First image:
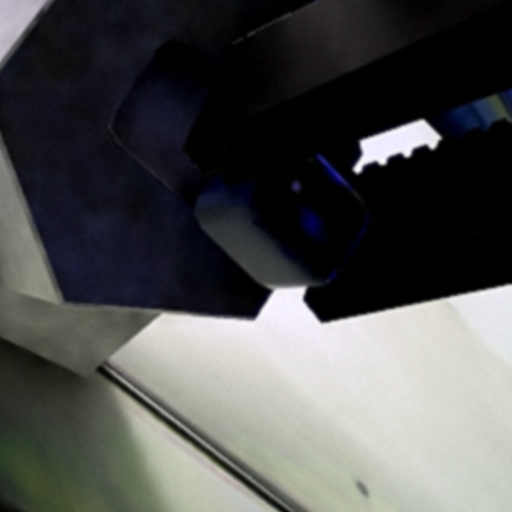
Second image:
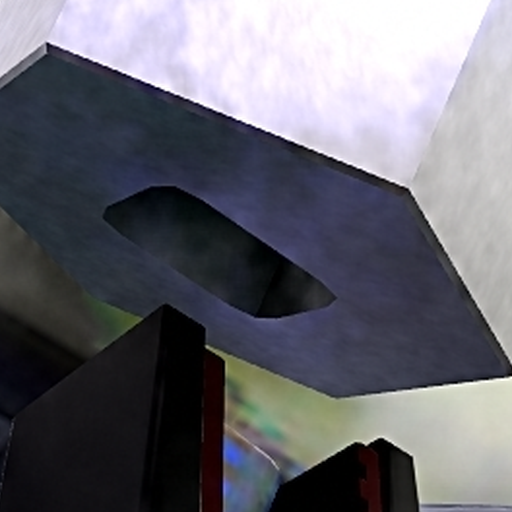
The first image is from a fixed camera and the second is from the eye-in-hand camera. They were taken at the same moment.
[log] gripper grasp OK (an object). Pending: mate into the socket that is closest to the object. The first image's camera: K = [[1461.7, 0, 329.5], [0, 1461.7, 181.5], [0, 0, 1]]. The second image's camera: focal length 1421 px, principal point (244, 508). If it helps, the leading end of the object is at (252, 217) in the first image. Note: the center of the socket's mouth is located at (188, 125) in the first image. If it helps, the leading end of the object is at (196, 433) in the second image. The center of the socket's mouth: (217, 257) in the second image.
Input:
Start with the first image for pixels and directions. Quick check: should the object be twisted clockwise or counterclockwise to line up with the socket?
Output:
counterclockwise

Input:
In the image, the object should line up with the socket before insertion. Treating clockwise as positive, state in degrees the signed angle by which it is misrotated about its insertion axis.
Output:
+5°

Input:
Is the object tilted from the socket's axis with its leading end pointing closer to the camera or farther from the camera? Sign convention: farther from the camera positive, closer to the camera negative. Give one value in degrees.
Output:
-2

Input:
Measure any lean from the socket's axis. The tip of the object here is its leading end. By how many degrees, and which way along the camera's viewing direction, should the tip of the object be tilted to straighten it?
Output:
2° away from the camera

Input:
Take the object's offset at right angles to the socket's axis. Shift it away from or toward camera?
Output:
Toward

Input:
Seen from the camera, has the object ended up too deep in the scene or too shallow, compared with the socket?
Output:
Too deep

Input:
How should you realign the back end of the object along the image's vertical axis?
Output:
Tilt it down

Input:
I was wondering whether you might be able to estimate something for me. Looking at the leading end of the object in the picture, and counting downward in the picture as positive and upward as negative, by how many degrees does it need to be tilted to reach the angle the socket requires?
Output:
-9°
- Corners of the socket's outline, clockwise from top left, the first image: (171, 27), (272, 122), (205, 220), (98, 128)
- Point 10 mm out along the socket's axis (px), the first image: (224, 126)
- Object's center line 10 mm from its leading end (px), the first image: (295, 211)
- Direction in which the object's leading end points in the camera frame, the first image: [-0.59, 0.10, 0.80]
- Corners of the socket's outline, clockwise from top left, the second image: (90, 214), (170, 177), (350, 301), (256, 323)
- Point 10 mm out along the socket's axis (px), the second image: (175, 348)
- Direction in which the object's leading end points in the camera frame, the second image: [0.36, -0.86, 0.37]
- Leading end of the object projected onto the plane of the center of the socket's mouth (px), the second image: (249, 315)
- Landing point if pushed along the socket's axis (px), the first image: (201, 210)
